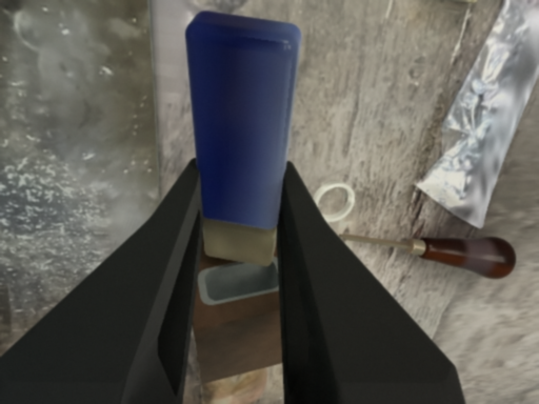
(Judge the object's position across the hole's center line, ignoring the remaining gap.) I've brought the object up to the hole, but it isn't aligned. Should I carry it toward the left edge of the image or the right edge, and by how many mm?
The right edge, 1 mm
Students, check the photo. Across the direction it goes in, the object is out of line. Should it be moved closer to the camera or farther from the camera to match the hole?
Closer
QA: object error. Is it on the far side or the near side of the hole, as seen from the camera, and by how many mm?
Far side, 8 mm
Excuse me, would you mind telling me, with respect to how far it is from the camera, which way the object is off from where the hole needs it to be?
Too far from the camera
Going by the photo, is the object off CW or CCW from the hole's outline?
It's off 25.4° CW.
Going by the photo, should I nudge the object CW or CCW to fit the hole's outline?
Nudge it 25.4° CCW.
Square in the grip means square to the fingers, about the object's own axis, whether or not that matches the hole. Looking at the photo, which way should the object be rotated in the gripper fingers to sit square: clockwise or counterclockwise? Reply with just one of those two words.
counterclockwise
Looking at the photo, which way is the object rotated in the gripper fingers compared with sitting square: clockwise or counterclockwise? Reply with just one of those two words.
clockwise
